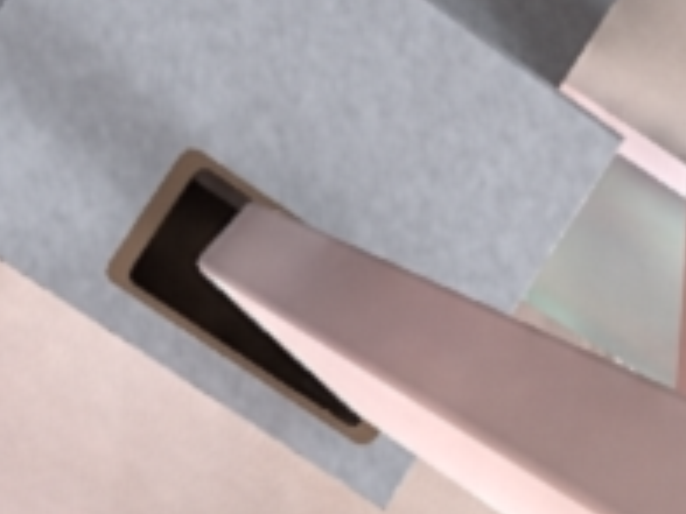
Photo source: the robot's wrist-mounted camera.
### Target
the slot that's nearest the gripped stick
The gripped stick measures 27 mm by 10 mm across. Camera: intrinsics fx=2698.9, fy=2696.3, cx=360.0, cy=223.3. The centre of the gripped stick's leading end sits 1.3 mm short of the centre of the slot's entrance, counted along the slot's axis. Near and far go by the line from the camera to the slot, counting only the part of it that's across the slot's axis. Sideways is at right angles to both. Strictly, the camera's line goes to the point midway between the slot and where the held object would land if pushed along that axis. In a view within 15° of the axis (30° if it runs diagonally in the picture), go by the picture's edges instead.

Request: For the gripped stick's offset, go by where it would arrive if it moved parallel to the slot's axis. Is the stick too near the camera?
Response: No
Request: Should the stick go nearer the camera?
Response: Yes
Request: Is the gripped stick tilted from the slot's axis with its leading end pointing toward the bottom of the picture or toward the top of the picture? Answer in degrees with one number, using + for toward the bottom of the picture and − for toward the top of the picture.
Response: -2
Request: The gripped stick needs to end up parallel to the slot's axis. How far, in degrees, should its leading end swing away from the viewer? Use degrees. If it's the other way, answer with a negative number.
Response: 0
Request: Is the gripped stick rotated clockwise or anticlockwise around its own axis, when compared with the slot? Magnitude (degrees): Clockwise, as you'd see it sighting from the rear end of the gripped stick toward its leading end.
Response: Clockwise, 9°
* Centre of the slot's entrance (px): (279, 298)
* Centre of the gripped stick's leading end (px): (309, 309)
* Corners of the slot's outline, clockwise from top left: (200, 163), (429, 318), (356, 431), (124, 278)
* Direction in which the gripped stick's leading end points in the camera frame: [-0.25, -0.10, 0.96]
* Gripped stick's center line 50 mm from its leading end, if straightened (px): (438, 367)
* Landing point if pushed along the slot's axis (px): (306, 308)
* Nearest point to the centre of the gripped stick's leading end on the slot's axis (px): (281, 300)
